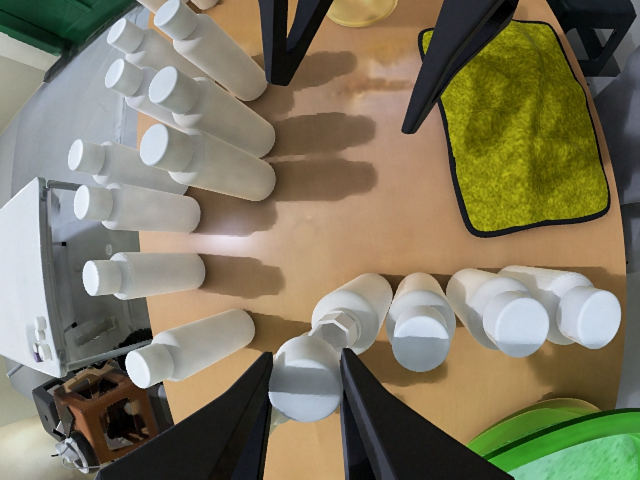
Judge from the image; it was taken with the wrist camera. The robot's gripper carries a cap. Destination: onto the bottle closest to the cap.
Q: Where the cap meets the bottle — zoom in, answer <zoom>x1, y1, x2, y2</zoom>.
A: <zoom>230, 290, 360, 420</zoom>
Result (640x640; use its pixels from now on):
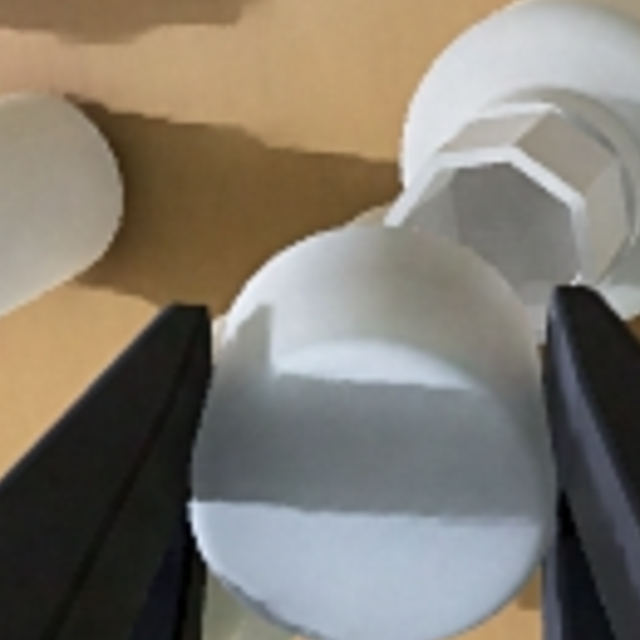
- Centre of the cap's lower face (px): (379, 368)
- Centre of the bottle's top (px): (490, 249)
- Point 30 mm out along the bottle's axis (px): (377, 368)
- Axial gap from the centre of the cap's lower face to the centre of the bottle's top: 1.94 cm
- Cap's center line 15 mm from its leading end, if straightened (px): (308, 442)
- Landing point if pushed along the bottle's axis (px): (451, 293)
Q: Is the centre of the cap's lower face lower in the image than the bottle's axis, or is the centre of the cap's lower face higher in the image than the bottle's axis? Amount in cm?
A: 0.45 cm lower
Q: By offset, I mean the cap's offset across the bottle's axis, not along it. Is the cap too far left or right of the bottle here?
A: left
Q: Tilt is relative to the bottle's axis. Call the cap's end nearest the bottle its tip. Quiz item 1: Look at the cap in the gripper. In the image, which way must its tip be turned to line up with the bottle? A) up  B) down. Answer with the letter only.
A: B
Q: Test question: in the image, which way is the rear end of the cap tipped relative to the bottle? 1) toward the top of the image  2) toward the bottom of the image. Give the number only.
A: 2
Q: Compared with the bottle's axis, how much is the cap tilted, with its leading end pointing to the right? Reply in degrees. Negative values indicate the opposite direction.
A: -18
